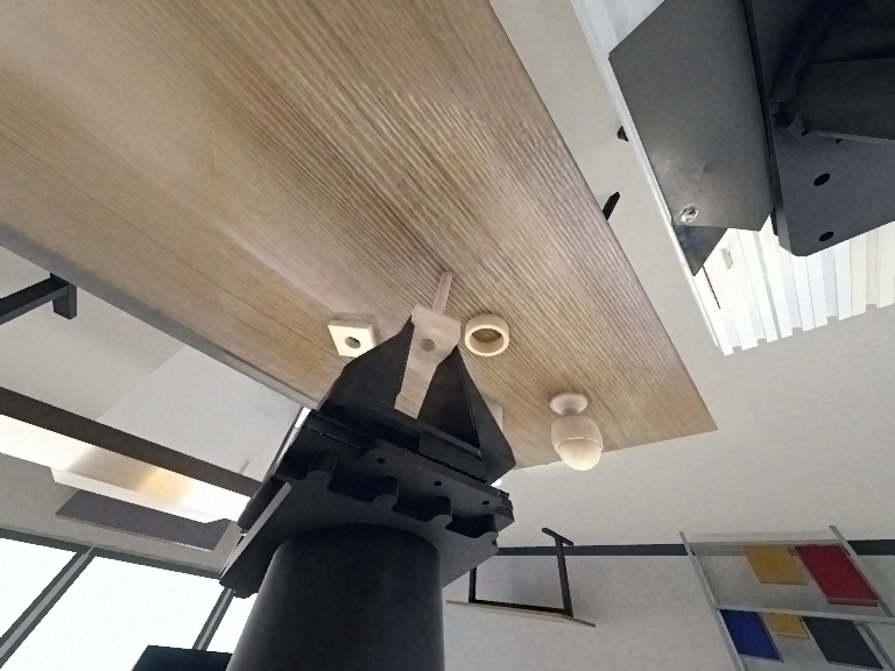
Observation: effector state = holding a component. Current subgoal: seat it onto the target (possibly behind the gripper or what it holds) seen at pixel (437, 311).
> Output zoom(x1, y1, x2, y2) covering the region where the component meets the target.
zoom(350, 280, 470, 400)
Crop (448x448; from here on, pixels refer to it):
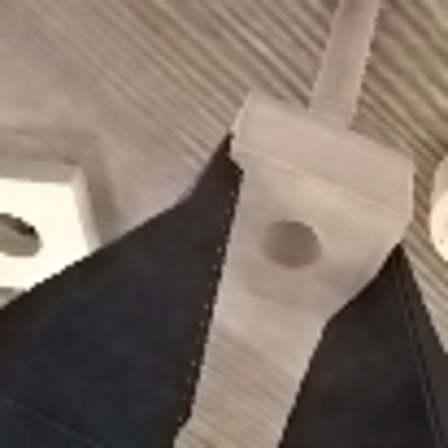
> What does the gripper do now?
Tilt the component's back end 2° left and 3° to the far side, pivoting on its leading end. Move the component 1.6 mm right and 2.8 mm to the far side. Then slide it straight on.
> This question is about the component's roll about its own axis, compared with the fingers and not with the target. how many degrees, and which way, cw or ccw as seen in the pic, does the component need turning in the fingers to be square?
12° cw
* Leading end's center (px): (303, 183)
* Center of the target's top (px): (328, 120)
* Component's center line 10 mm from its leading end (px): (295, 221)
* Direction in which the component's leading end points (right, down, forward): [0.08, -0.64, 0.76]
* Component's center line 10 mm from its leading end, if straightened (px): (292, 223)
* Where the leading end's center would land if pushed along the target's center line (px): (323, 107)
